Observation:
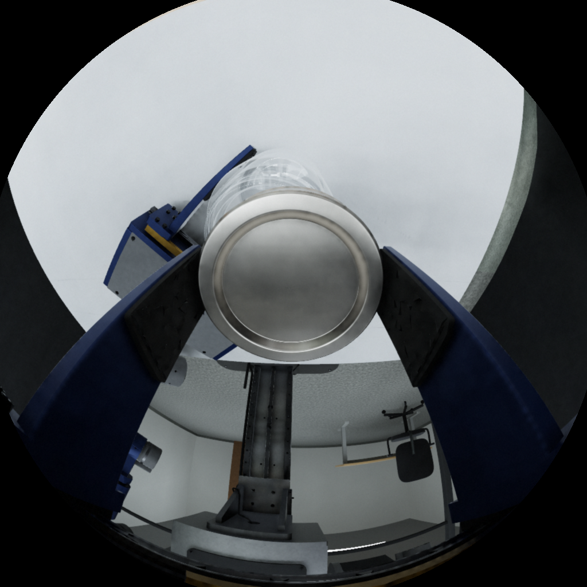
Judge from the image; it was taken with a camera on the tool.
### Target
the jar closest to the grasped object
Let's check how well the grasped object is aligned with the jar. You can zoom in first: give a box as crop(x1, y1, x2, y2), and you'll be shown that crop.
crop(140, 130, 460, 450)
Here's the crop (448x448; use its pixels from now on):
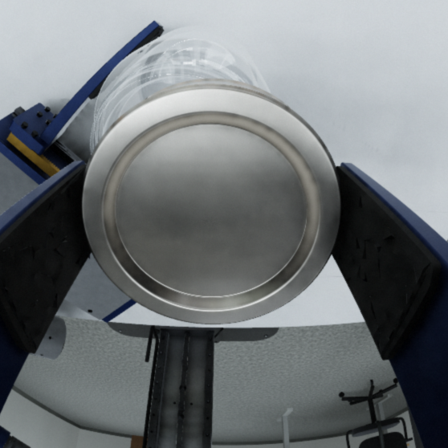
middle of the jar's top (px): [175, 160]
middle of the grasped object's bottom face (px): [211, 197]
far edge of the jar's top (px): [168, 227]
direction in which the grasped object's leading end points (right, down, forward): [0.01, -0.47, 0.88]
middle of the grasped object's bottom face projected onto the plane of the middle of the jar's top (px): [212, 180]
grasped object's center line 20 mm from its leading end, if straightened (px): [209, 242]

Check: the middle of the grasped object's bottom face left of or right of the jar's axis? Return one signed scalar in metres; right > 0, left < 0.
0.0136

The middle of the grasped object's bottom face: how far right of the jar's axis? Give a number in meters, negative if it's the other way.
0.0136

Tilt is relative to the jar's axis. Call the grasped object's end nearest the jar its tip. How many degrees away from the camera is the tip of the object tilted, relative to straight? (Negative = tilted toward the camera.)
14°

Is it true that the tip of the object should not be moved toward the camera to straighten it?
No

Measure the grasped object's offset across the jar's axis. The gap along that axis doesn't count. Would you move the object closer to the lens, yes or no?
Yes

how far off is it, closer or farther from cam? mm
farther, 5.6 mm

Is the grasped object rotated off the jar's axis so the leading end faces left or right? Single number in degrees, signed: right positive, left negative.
2

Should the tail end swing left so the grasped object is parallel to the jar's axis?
no
